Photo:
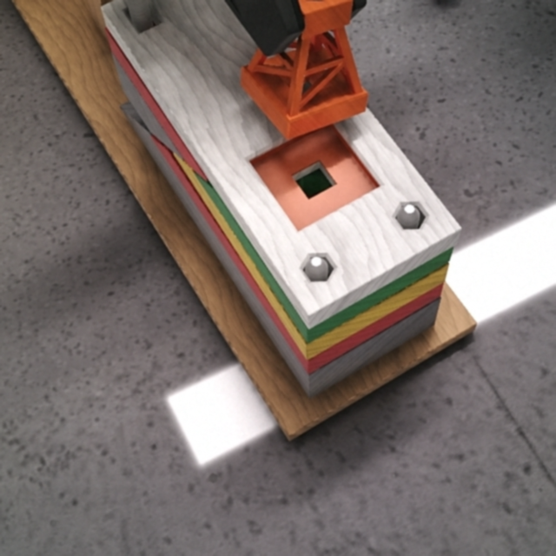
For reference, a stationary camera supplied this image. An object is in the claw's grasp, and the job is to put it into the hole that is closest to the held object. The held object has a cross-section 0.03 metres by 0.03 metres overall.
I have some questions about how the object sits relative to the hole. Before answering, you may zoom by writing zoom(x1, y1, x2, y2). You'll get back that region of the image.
zoom(120, 0, 450, 330)
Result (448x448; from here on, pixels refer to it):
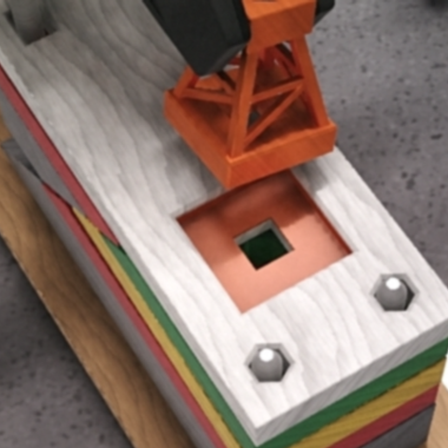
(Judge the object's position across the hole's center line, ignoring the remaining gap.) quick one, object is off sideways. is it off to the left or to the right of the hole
to the left
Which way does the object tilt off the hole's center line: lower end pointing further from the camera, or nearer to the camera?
Nearer
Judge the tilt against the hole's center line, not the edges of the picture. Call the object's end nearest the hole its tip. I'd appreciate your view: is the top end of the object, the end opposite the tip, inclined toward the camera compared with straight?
No
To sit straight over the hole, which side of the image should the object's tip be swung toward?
Right
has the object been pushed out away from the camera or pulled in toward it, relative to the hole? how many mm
pushed out away from the camera, 22.8 mm
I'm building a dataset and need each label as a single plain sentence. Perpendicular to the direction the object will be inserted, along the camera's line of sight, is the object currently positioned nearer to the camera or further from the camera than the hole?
It is positioned further from the camera.
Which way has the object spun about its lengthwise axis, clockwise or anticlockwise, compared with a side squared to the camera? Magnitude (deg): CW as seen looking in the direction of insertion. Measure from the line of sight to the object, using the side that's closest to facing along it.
36 deg anticlockwise
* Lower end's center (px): [248, 134]
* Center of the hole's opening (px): [263, 232]
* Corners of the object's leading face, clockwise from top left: [162, 116], [267, 81], [334, 153], [226, 192]
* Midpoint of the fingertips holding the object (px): [270, 43]
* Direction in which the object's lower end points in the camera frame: [-0.06, 0.64, 0.76]
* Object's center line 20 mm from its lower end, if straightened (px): [246, 83]
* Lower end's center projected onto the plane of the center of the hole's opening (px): [248, 152]
